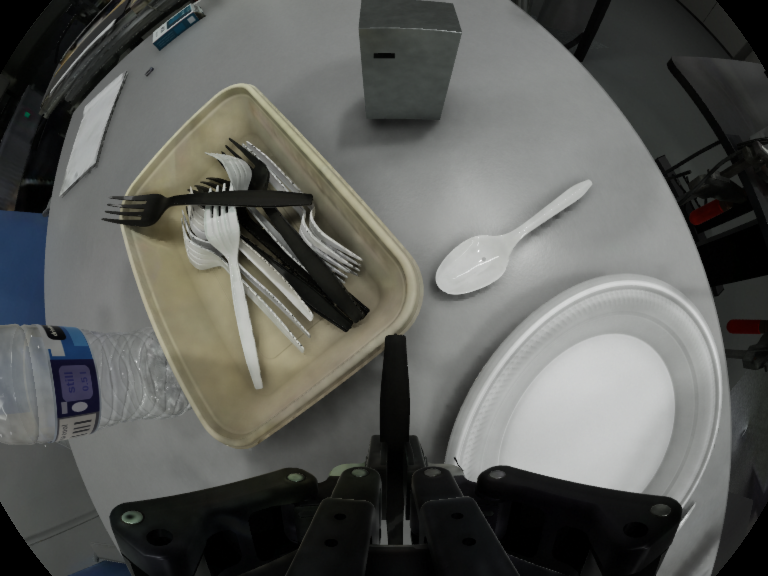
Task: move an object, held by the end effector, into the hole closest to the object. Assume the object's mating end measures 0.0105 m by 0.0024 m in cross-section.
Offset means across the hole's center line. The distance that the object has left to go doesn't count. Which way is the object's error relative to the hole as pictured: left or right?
Right

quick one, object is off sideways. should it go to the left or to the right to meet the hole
to the left

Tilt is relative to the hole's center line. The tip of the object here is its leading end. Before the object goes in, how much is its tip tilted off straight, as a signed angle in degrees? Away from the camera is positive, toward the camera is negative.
-3.1°

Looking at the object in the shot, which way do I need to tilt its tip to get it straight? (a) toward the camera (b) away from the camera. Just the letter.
b

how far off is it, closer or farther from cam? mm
closer, 2.8 mm

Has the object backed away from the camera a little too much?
No
